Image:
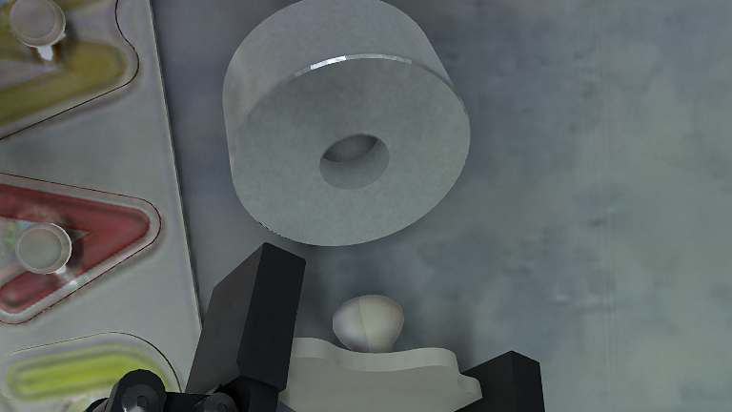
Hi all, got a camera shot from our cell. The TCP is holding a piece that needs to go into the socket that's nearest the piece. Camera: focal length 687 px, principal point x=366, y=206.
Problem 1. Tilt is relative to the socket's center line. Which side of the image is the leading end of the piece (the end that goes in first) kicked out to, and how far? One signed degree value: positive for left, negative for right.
-7°
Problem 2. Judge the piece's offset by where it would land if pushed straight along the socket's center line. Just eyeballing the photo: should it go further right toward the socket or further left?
It should go further right.
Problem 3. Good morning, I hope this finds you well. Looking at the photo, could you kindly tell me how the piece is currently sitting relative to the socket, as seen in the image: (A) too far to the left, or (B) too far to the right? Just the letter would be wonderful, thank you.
A
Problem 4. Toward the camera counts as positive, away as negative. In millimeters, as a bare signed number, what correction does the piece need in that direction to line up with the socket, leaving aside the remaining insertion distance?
2
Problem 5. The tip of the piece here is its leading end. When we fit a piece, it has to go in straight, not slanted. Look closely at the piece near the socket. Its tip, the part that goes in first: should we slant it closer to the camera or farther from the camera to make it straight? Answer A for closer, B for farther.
B
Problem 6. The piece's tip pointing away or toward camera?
toward
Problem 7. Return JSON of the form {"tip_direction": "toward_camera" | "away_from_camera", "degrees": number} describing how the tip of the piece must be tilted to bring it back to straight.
{"tip_direction": "away_from_camera", "degrees": 11}
